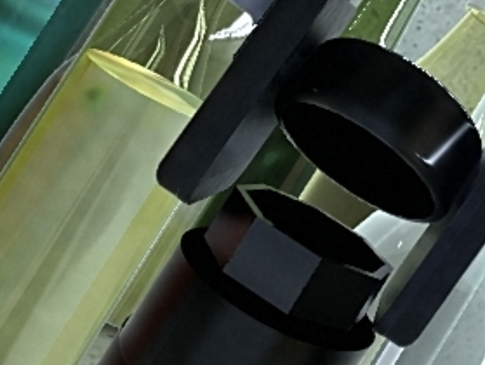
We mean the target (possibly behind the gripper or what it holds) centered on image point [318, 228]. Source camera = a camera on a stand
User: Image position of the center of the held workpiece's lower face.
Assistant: x=356, y=164

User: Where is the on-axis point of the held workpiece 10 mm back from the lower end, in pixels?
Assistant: x=391, y=117

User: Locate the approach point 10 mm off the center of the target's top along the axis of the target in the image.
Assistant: x=353, y=172

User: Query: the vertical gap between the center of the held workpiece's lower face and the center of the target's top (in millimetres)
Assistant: 11

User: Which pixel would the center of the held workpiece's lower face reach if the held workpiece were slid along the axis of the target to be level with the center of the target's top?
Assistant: x=319, y=224

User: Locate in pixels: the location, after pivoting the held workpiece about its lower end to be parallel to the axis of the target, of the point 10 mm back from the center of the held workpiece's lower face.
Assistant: x=390, y=110

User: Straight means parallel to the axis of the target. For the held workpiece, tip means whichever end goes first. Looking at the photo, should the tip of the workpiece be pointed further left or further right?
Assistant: It should be pointed further right.

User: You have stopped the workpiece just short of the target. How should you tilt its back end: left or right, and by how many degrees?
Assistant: Left, 4°

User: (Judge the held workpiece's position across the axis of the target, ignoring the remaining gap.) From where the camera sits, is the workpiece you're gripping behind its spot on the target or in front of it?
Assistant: Behind

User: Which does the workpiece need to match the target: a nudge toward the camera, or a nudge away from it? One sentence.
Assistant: It needs a nudge toward the camera.

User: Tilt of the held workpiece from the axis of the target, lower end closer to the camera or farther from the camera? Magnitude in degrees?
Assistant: 26° closer

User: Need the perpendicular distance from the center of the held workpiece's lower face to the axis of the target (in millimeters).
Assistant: 3
